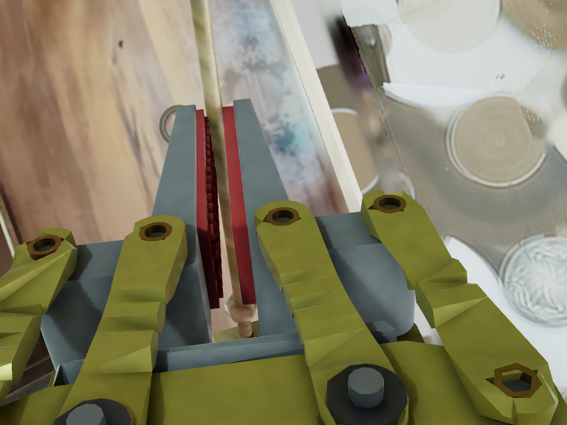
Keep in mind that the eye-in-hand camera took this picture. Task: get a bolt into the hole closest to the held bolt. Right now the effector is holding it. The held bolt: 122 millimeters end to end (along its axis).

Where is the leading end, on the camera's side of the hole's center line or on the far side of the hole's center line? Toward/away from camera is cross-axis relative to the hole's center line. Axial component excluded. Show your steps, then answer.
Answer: Leading end at [245, 333], hole at [245, 343]
Gap along the axis ≈ 1.4 mm
Pushed straight in, it lands at [246, 336]
Its miss has a component of 6.8 px away from the camera
Scale that way ≈ 2.0 px/mm
Offset = 6.8 / 2.0 = 3.4 mm
So: Far side
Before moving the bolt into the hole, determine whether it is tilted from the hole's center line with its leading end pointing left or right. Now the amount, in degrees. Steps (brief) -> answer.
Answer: Leading end at [245, 333]
50 mm back along its center line: [228, 214]
If it were straight, that would be at [224, 205]
The difference has a component of 2.4 px right
At about 3.41 px/mm, that's 2.4 / 3.41 = 0.7 mm
Its rear end leans asin(0.7 / 50) = 1° that way, so its leading end points left
So: 1 degree left
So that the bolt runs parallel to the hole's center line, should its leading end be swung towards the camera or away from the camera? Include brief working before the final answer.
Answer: If it were straight, the bolt would be seen about 49° from end-on
It's seen about 44° from end-on
Its rear end leans 49 - 44 = 5° towards the camera, so its leading end points away from the camera
So: Towards
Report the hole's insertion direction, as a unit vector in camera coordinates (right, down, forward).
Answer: [0.09, 0.85, 0.52]
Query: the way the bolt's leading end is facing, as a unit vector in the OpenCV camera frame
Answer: [0.06, 0.80, 0.60]
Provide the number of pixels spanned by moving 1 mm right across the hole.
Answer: 3.0
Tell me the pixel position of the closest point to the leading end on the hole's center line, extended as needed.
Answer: [245, 340]
